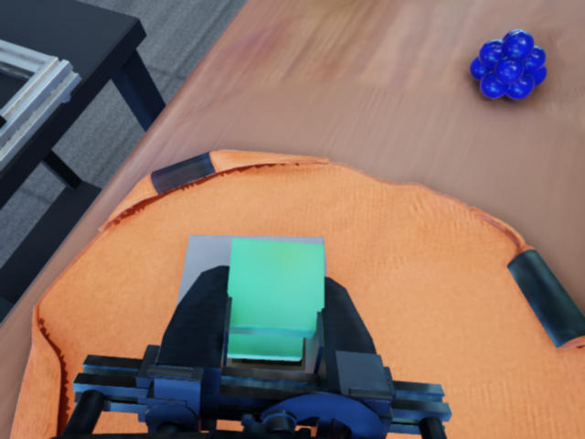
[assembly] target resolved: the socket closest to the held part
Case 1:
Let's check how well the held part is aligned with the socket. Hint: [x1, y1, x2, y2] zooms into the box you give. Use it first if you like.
[150, 250, 330, 430]
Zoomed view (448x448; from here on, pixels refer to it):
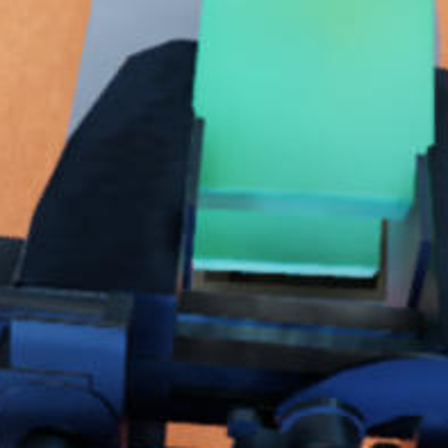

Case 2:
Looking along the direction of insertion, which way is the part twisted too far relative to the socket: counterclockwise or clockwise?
counterclockwise

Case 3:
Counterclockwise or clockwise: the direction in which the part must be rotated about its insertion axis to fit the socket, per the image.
clockwise

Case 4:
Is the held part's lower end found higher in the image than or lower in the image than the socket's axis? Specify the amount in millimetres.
0 mm

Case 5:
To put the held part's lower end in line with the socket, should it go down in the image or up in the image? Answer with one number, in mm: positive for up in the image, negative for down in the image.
0

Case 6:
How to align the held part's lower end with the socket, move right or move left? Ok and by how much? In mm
0 mm

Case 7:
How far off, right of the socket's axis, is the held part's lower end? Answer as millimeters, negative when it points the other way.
0

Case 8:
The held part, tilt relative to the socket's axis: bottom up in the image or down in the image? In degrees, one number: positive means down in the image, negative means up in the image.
-1

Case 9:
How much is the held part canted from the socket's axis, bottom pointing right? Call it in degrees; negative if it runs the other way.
-13

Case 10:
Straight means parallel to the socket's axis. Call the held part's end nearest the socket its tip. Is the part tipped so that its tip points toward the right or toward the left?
Its tip points toward the left.

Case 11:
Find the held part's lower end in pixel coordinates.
(288, 187)

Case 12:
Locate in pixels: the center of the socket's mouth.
(296, 200)

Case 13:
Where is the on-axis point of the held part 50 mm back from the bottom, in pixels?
(310, 105)

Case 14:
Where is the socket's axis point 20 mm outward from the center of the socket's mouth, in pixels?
(277, 172)

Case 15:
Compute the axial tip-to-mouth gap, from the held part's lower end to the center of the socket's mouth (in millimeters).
9 mm

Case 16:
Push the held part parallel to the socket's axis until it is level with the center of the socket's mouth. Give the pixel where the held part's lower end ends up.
(296, 199)
